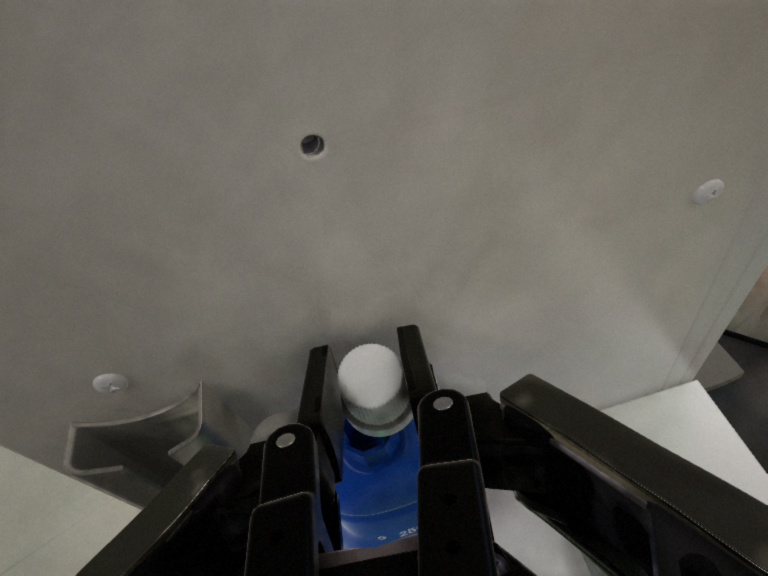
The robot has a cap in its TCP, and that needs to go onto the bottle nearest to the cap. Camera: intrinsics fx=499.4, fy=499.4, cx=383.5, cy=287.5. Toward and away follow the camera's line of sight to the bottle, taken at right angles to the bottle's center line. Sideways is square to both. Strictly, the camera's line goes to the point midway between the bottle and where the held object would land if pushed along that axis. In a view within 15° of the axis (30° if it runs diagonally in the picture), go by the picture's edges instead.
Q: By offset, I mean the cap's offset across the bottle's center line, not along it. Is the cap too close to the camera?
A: No.
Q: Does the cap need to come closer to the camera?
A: Yes.
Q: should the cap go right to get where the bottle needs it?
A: no
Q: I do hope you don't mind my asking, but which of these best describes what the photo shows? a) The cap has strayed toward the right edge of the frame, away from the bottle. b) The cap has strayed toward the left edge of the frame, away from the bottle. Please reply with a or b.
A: a
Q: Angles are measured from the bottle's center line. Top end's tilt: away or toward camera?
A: toward
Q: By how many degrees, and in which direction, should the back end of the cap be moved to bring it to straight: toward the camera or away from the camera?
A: 9.1°, away from the camera
